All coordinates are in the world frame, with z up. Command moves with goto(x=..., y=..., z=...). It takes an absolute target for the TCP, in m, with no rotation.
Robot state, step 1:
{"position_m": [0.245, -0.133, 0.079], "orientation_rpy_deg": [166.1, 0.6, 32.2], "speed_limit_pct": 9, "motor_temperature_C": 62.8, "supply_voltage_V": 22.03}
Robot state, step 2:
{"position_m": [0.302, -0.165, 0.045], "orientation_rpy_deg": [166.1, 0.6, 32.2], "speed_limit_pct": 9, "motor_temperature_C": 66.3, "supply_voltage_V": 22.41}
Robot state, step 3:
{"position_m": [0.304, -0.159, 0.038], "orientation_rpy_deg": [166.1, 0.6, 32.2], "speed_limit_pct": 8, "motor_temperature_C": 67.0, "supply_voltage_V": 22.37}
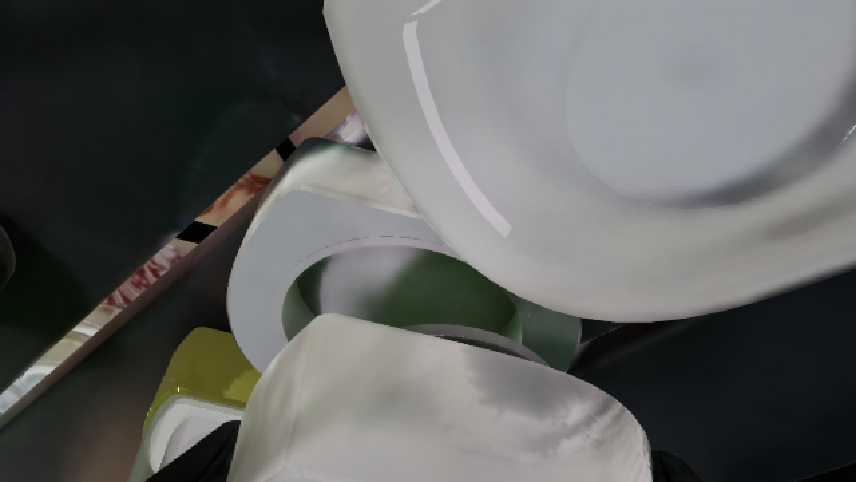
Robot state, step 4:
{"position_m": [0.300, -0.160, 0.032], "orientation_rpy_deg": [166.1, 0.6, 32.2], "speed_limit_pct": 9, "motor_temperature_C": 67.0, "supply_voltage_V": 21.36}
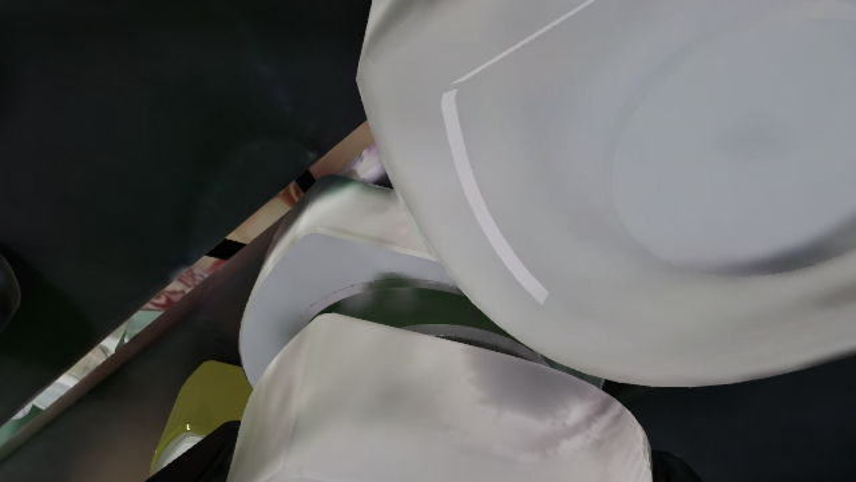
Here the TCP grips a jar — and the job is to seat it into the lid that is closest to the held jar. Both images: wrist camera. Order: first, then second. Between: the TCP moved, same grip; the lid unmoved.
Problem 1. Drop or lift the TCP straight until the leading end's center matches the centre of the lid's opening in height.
goto(x=0.300, y=-0.160, z=0.026)
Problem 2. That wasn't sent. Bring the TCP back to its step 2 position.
goto(x=0.302, y=-0.165, z=0.045)
